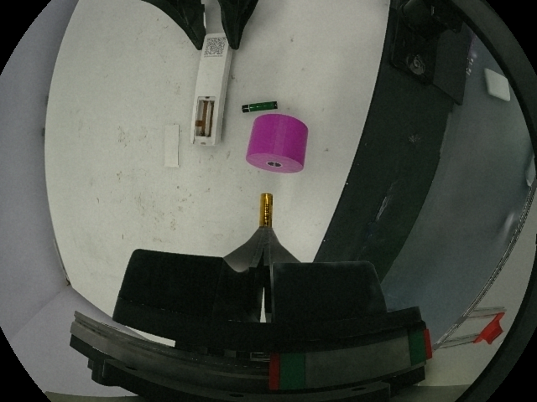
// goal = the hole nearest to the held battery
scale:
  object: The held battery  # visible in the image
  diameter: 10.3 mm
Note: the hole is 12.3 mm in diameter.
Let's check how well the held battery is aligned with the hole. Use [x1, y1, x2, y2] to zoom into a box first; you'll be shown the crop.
[210, 140, 320, 250]
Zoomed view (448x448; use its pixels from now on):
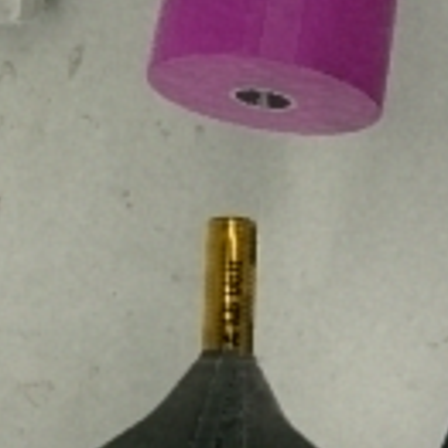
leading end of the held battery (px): [232, 220]
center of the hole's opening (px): [263, 99]
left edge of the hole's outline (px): [234, 94]
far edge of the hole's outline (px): [261, 107]
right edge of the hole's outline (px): [291, 104]
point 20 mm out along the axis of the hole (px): [247, 187]
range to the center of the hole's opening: 18.1 cm
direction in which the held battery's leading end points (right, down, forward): [0.03, -0.99, 0.17]
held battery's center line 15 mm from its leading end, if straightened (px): [218, 294]
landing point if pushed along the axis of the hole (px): [256, 84]
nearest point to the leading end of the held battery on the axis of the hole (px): [240, 228]
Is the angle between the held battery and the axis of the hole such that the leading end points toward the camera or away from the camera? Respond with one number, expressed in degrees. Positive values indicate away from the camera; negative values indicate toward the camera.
3.0
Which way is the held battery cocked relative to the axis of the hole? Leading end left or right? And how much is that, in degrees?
7.9 deg left
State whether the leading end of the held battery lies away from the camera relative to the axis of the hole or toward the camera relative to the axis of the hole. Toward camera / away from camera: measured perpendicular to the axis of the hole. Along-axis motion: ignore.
toward
